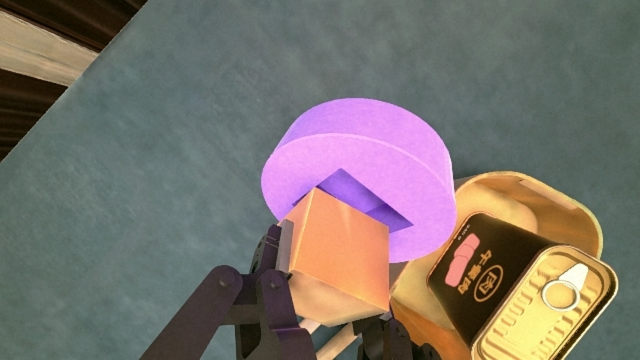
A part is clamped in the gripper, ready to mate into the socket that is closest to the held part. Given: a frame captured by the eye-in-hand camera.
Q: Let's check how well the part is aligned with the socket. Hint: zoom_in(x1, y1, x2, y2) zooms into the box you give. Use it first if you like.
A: zoom_in(210, 100, 460, 350)
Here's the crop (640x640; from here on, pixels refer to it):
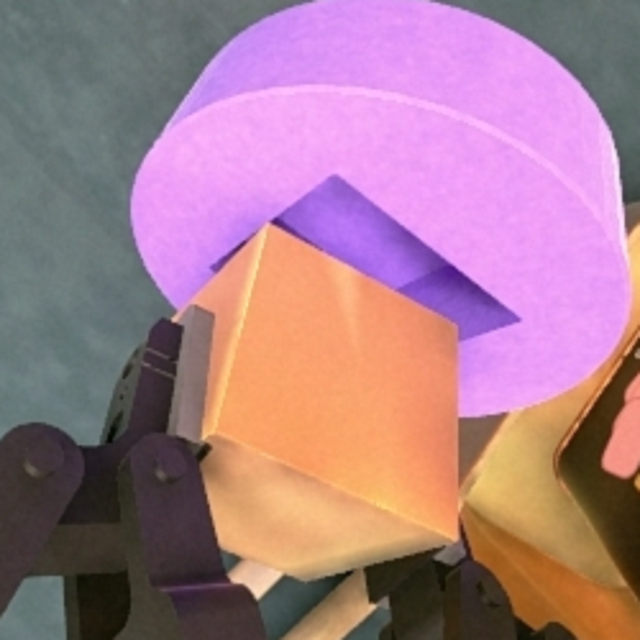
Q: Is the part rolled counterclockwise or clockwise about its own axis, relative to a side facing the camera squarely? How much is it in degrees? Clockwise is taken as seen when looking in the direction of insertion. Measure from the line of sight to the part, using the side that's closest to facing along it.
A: Clockwise, 29.2°
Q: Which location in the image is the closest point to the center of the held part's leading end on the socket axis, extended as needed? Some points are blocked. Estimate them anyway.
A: [348, 315]
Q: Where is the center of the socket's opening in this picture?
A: [354, 292]
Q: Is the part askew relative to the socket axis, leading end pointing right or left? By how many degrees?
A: Left, 8.0°
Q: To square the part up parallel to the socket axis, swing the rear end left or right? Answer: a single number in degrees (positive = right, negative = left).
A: -8.0
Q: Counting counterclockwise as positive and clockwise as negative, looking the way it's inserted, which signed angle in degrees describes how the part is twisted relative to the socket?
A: 4.1°
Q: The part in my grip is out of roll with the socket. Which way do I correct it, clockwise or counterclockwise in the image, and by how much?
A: Clockwise, by 4.1°.
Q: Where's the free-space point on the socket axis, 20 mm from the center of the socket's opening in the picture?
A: [335, 361]
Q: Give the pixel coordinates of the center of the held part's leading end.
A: [306, 321]
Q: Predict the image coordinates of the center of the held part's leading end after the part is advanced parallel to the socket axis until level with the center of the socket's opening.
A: [313, 299]
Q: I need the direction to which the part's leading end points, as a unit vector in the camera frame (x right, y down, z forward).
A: [0.15, -0.70, 0.70]
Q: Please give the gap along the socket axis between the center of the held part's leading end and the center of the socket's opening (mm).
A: 7.1 mm
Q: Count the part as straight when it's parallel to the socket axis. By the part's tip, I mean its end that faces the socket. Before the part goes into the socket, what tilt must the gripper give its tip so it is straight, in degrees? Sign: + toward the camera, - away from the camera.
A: +1.8°
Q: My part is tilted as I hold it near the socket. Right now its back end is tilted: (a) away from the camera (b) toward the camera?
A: b
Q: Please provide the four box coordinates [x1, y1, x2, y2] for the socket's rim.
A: [208, 171, 523, 376]
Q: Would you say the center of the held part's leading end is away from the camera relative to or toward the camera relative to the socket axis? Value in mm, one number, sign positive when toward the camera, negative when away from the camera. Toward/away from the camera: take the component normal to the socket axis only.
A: -8.1
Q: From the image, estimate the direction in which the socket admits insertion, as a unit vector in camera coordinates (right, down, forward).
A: [0.29, -0.69, 0.66]
